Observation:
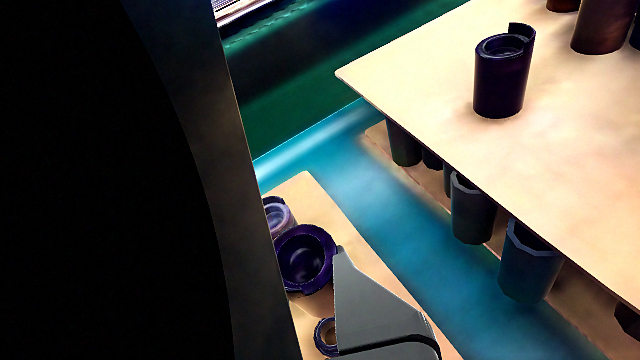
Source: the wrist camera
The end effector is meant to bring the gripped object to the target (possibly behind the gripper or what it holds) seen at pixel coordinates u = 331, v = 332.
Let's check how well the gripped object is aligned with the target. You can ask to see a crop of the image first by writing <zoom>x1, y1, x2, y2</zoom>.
<zoom>170, 120, 410, 360</zoom>
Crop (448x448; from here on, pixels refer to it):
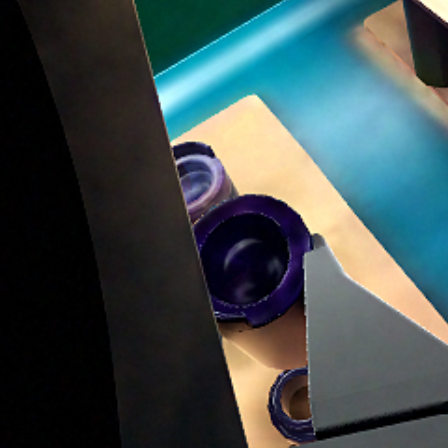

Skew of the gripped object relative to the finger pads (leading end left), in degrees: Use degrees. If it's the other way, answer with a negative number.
-0.1

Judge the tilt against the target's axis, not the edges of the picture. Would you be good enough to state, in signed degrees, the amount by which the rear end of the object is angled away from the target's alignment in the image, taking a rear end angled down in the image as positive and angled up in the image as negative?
+10.2°

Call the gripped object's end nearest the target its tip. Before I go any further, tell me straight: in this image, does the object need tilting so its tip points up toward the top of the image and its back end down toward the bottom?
No

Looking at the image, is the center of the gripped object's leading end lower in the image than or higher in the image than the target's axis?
higher

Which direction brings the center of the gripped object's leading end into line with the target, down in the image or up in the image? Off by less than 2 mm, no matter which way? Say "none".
down
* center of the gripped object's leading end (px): (287, 310)
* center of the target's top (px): (300, 396)
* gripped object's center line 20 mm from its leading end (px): (269, 289)
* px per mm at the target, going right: 3.0
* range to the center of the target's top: 22.3 cm
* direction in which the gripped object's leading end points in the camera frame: [0.23, 0.53, 0.82]
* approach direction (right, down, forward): [0.28, 0.66, 0.70]
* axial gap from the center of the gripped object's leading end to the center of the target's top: 51.5 mm
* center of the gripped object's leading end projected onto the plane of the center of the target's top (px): (330, 378)
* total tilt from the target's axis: 10.6°
